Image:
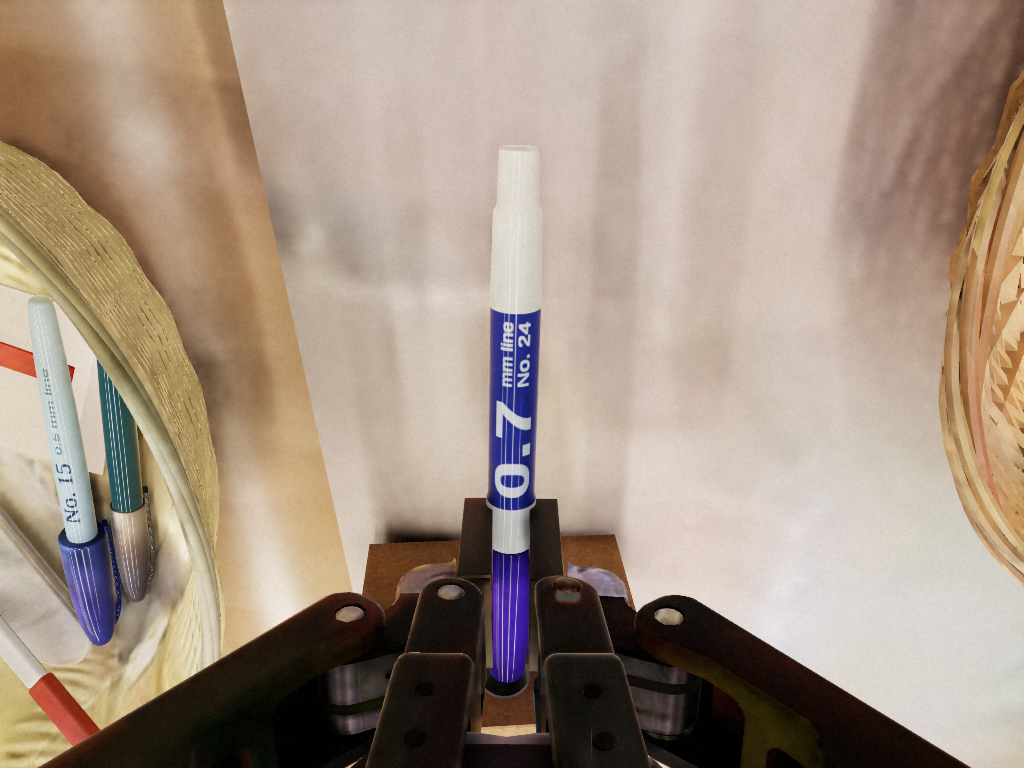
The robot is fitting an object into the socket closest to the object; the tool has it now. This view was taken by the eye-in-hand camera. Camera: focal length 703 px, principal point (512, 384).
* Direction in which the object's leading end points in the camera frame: [-0.02, 0.91, 0.42]
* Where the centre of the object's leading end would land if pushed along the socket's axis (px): (507, 672)
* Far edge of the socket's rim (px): (504, 654)

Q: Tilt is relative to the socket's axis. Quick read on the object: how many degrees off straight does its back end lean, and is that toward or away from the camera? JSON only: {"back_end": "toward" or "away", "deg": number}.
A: {"back_end": "away", "deg": 5.6}

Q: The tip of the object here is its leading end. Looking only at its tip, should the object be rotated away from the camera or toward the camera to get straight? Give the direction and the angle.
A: Away from the camera, 5.6°
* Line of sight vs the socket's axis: 36.9°

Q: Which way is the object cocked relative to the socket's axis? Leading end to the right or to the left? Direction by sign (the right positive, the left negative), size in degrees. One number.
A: -0.5
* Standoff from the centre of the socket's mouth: 1.5 mm
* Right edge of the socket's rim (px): (528, 674)
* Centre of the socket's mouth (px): (504, 674)
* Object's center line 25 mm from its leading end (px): (508, 597)

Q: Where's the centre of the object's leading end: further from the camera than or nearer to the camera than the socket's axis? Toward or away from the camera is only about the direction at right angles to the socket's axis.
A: Further

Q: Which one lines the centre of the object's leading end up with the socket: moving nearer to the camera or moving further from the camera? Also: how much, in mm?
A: 0.8 mm nearer
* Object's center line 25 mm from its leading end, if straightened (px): (507, 604)
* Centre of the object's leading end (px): (507, 668)

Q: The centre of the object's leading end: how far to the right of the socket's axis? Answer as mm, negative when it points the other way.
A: 0.8
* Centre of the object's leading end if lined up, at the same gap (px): (504, 671)
